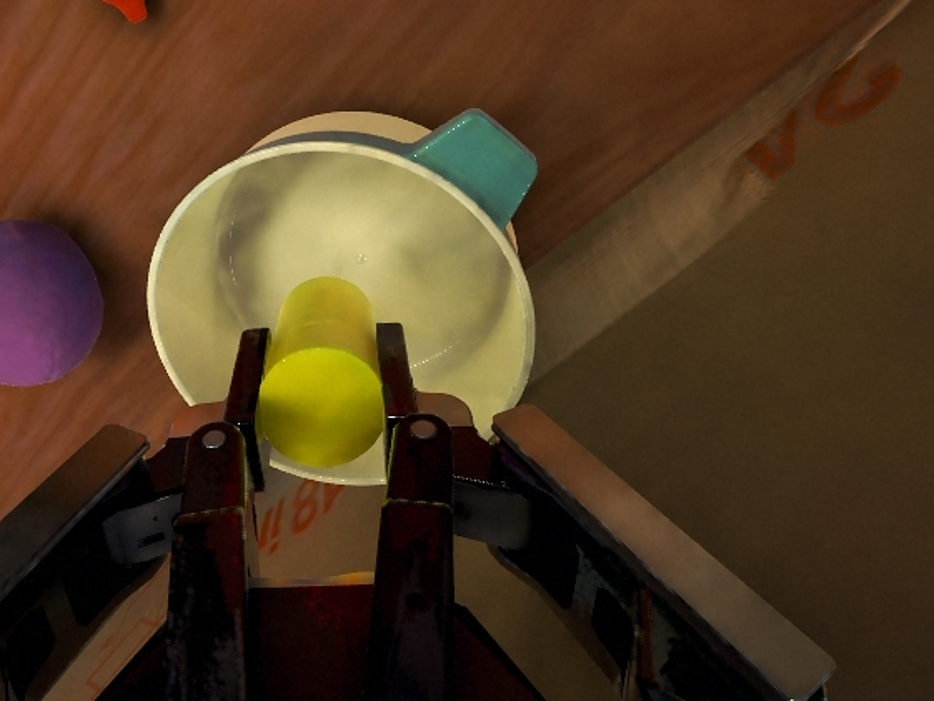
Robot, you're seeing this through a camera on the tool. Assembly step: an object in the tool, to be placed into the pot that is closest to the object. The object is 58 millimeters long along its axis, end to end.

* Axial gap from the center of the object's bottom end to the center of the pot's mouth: 4.1 mm
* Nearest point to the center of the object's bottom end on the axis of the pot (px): [328, 342]
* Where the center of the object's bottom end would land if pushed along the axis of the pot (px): [329, 315]
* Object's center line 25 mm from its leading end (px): [324, 352]
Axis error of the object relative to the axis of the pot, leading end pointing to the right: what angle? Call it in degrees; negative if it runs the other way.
-6
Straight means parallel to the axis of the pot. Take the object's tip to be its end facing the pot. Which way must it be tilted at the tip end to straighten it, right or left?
right
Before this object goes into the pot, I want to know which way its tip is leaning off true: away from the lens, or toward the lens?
Away from the lens
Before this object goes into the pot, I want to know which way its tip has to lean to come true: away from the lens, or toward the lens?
Toward the lens
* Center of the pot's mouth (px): [331, 335]
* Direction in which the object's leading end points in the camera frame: [0.01, -0.25, 0.97]
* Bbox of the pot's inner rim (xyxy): [155, 151, 525, 480]
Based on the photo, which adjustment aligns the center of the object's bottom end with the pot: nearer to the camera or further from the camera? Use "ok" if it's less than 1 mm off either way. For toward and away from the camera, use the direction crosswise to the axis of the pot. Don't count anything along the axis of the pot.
Further
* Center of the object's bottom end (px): [326, 322]
